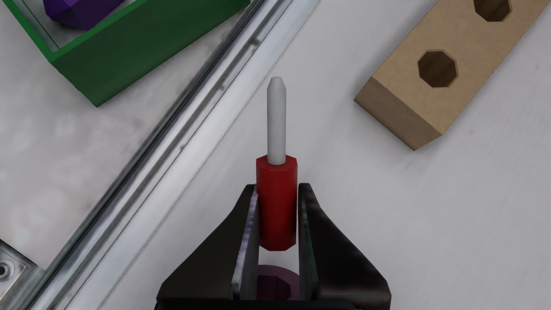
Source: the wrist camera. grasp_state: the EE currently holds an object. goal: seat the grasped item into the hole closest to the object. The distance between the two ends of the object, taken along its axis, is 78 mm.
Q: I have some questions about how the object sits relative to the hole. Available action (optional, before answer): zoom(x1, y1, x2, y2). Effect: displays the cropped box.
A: zoom(130, 50, 390, 310)
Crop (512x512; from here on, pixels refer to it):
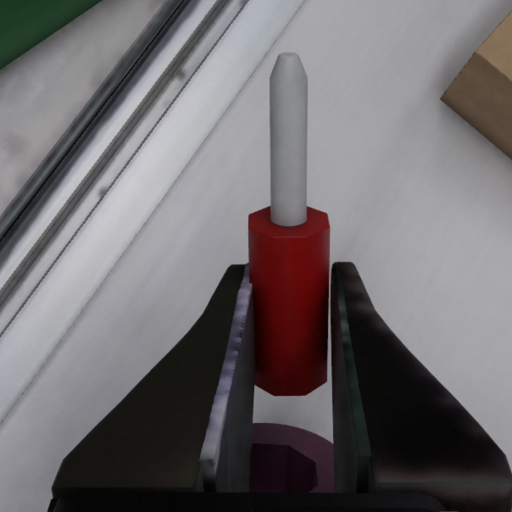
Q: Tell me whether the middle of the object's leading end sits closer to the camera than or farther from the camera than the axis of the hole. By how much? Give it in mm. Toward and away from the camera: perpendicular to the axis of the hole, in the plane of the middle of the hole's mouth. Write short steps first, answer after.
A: Leading end at x=288, y=374, hole at x=271, y=471
Gap along the axis ≈ 28.0 mm
Pushed straight in, it lands at x=278, y=472
Its miss has a component of 0.2 px closer to the camera
Scale that way ≈ 2.46 px/mm
Offset = 0.2 / 2.46 = 0.1 mm
Answer: 0.1 mm closer
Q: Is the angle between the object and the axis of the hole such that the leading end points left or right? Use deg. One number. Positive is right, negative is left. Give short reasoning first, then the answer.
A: Leading end at x=288, y=374
50 mm back along its center line: x=288, y=181
If it were straight, that would be at x=308, y=177
The difference has a component of 19.5 px left
At about 4.53 px/mm, that's 19.5 / 4.53 = 4.3 mm
Its rear end leans asin(4.3 / 50) = 5° that way, so its leading end points right
Answer: 5
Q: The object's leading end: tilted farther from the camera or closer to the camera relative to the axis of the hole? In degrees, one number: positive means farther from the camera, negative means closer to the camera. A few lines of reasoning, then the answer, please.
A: If it were straight, the object would be seen about 60° from end-on
It's seen about 56° from end-on
Its rear end leans 60 - 56 = 4° closer to the camera, so its leading end points farther from the camera
Answer: 4
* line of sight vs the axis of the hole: 54°
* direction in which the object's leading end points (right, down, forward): [0.00, 0.92, 0.38]
